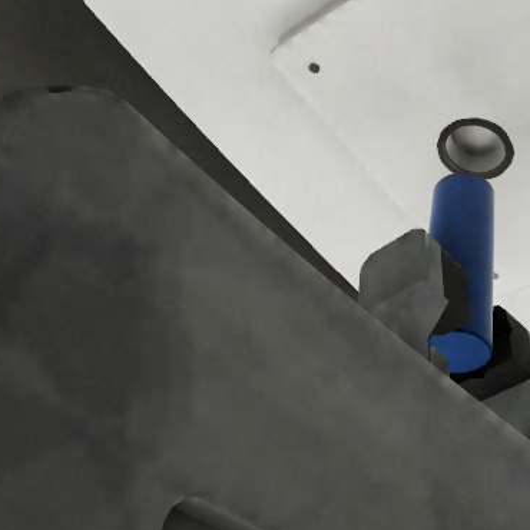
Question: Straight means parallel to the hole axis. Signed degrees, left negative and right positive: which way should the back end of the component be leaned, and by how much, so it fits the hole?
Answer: -7.3°
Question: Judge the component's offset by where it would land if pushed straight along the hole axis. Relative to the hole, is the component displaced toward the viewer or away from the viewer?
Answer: Toward the viewer
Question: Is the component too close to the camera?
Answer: Yes.
